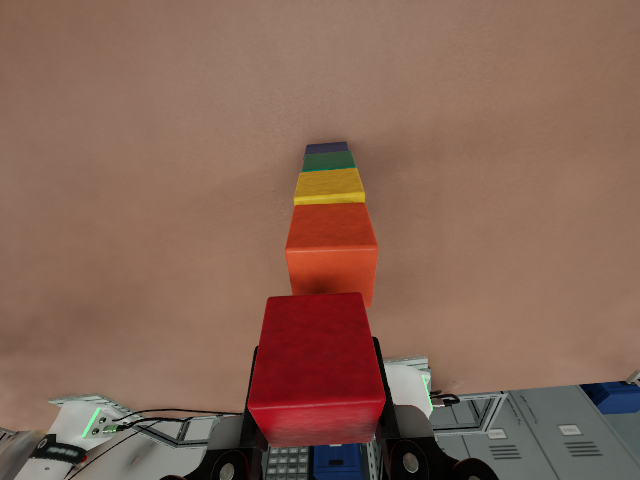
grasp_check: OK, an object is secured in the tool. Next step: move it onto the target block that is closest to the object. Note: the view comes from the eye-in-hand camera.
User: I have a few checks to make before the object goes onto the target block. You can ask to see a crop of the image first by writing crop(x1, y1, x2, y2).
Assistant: crop(190, 220, 450, 480)
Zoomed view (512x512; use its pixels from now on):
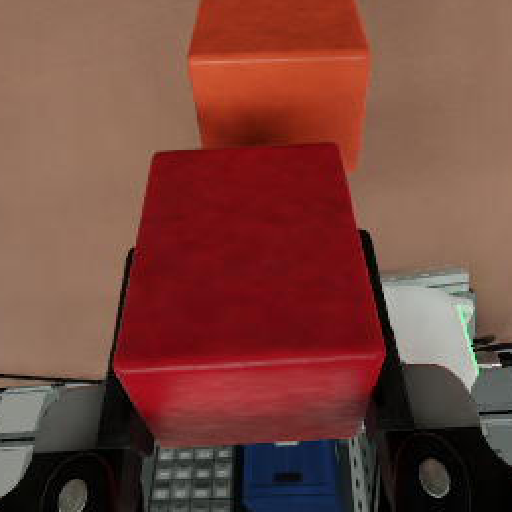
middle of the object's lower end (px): (249, 198)
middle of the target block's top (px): (280, 123)
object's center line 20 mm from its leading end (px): (251, 267)
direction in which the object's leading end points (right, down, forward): [-0.03, -0.59, 0.80]
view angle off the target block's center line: 47.0°
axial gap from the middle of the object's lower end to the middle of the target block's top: 15.4 mm
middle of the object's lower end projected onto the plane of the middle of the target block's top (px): (250, 156)
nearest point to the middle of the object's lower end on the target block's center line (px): (281, 166)

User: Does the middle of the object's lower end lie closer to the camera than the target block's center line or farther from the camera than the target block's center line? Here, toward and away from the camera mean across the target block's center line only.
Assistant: farther

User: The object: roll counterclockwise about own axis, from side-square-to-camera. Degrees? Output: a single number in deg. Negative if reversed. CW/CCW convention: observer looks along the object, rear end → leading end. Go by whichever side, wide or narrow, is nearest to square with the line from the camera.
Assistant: 1.8

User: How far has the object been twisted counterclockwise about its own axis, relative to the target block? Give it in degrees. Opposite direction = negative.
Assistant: -0.7

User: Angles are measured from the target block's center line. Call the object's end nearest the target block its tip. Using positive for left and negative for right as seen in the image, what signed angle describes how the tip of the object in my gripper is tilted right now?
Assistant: 3.0°

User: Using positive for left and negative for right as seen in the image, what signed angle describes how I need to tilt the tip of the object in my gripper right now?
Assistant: -3.0°

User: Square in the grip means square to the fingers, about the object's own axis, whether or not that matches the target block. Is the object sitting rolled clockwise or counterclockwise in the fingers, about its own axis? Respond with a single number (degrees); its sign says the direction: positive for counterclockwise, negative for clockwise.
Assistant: -1.7

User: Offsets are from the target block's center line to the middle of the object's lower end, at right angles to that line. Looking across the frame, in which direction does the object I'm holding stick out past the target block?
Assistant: To the left.
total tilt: 3.0°
